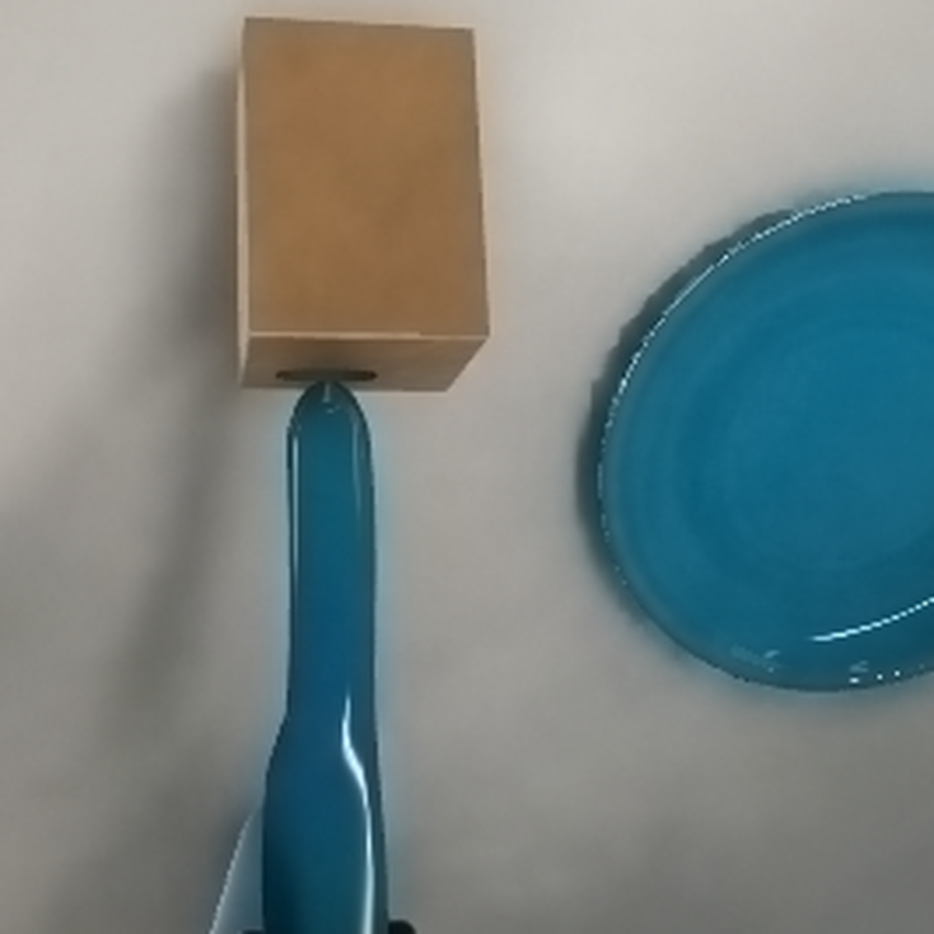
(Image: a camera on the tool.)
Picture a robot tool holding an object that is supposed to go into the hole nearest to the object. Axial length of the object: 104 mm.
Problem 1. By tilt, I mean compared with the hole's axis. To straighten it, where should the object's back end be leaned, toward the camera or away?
It should be leaned toward the camera.
